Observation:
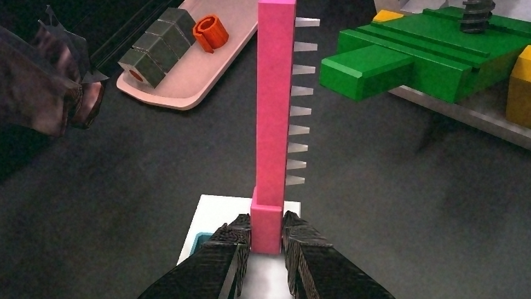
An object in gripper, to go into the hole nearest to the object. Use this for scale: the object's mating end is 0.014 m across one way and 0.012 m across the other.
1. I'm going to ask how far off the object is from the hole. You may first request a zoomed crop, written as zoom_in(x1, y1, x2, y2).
zoom_in(150, 59, 390, 299)
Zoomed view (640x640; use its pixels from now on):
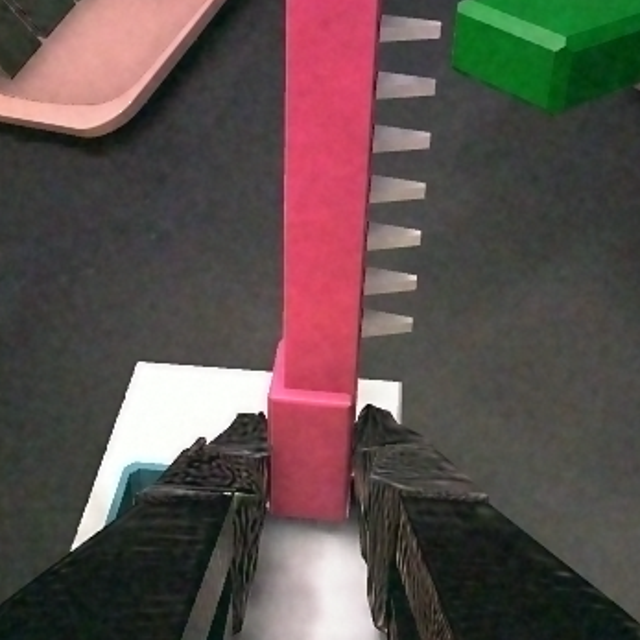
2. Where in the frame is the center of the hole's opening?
(168, 515)
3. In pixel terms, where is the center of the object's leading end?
(311, 487)
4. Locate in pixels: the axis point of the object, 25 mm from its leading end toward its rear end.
(315, 362)
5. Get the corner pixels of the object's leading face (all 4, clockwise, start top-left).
(278, 452), (353, 458), (347, 526), (266, 519)
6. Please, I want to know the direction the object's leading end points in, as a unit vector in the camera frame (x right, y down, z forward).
[-0.02, 0.84, 0.54]
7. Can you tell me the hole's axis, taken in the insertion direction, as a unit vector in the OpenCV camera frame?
[-0.02, 0.83, 0.56]
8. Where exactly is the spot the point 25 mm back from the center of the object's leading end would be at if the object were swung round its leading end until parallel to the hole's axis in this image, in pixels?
(315, 364)
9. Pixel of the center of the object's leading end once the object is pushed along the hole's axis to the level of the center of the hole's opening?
(311, 497)
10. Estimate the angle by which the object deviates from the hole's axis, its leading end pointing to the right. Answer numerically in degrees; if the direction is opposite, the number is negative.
0
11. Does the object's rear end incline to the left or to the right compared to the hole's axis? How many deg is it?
0°
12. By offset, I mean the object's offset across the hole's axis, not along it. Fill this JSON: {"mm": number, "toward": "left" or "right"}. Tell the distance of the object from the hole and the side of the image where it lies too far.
{"mm": 21.9, "toward": "right"}
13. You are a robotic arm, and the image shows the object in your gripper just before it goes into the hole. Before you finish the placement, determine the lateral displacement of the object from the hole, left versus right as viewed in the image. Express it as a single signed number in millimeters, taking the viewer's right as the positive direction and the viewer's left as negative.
+21.9 mm
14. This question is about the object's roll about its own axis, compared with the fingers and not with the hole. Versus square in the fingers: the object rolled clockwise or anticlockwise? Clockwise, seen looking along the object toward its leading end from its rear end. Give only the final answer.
clockwise
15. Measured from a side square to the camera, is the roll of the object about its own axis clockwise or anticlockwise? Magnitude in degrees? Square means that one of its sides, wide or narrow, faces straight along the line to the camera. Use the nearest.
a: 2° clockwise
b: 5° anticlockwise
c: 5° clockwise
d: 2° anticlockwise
c
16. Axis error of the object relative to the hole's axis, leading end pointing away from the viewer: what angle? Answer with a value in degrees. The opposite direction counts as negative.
-1
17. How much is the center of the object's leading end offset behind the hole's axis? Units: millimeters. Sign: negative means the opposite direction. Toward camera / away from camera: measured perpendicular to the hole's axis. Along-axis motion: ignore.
2.3
